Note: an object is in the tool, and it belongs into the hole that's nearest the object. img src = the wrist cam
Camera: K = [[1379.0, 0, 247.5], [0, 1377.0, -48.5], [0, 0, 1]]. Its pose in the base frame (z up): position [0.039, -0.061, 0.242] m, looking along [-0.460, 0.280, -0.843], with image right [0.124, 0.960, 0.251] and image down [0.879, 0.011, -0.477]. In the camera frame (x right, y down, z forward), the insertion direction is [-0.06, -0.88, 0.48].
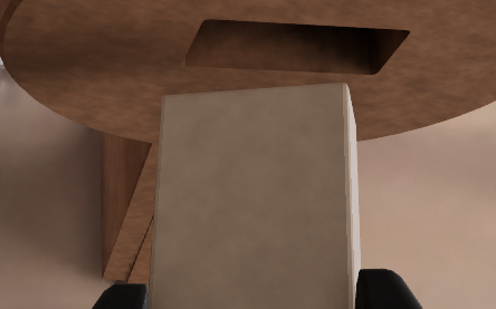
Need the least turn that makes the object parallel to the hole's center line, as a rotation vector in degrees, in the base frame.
[1, 8, 7]
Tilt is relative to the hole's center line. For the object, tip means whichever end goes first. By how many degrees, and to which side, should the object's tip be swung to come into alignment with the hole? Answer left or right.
4 degrees, left
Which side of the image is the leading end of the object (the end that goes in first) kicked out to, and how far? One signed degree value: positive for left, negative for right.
-4°
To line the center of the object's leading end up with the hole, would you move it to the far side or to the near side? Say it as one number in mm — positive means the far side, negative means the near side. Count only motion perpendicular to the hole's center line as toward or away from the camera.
0
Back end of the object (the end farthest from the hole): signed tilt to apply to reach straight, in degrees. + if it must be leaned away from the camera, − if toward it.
10°
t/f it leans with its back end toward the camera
true
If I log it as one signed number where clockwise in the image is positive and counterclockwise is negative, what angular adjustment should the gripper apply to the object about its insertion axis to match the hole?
23°
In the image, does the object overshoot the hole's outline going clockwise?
No.
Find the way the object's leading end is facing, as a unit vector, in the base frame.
[-0.97, 0.18, -0.14]
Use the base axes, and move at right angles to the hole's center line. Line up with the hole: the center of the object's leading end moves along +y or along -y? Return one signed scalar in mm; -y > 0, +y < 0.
-4
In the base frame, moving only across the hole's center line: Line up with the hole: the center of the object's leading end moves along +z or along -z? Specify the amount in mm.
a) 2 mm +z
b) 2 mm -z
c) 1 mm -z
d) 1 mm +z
d
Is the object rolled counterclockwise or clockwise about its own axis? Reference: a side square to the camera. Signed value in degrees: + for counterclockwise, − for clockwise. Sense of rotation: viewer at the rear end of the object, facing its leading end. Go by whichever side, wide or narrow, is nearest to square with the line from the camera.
9
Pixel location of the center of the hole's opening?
(294, 48)
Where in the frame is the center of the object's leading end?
(259, 109)
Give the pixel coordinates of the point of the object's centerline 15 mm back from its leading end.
(257, 250)
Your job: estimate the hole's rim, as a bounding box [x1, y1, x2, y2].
[180, 18, 412, 75]
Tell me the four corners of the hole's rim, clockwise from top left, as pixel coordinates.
(204, 18), (412, 30), (375, 75), (180, 65)
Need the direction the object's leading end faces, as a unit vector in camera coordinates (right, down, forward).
[0.02, -0.78, 0.62]
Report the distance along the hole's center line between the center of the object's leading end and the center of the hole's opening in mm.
6 mm
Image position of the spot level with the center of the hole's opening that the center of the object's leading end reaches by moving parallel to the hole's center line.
(255, 49)
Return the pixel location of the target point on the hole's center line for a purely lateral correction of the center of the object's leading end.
(299, 107)
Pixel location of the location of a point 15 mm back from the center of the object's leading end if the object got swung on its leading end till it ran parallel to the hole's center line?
(270, 260)
